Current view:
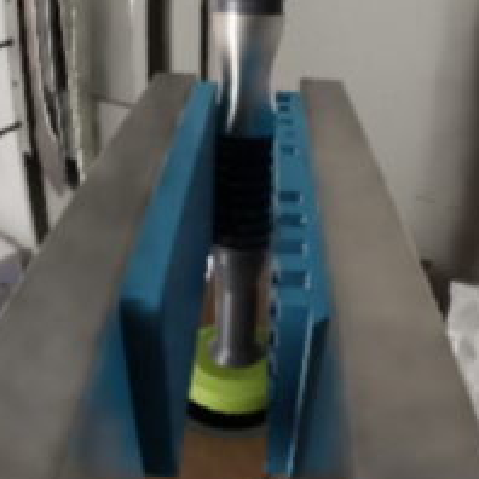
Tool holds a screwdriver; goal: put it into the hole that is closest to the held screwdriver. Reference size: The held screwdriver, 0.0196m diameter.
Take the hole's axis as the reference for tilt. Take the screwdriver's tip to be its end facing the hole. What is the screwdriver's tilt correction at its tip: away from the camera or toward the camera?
The tip needs 3° away from the camera.

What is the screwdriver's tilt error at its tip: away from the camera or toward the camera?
The tip is off by 3° toward the camera.
